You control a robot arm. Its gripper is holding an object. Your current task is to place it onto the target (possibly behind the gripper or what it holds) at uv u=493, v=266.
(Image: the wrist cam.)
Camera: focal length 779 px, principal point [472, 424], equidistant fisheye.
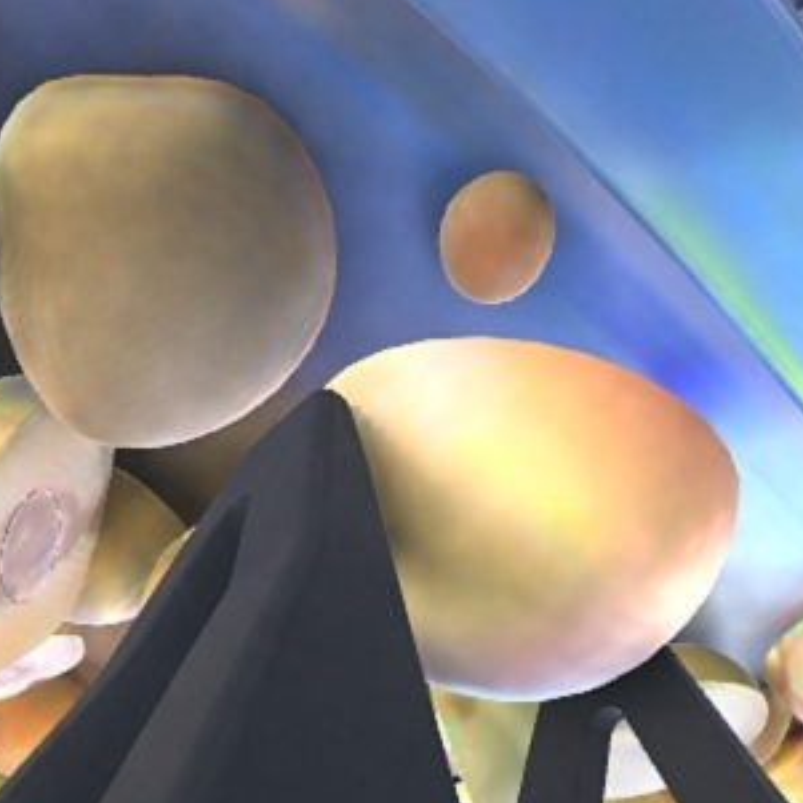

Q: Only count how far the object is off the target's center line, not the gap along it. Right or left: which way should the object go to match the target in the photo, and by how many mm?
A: Left, 5 mm
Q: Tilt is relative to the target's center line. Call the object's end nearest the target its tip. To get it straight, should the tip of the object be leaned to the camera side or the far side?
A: Lean it 6° to the far side.
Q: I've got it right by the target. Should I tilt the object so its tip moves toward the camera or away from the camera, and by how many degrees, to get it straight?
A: Tip away from the camera, 6°
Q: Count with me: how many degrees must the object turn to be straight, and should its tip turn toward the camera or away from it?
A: 6 degrees, away from the camera.
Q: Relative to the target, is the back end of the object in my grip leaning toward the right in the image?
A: No
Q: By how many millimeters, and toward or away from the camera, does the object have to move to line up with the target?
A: 10 mm toward the camera.
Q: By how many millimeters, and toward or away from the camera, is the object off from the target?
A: 10 mm away from the camera.
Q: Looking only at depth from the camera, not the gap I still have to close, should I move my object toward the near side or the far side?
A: Toward the near side.
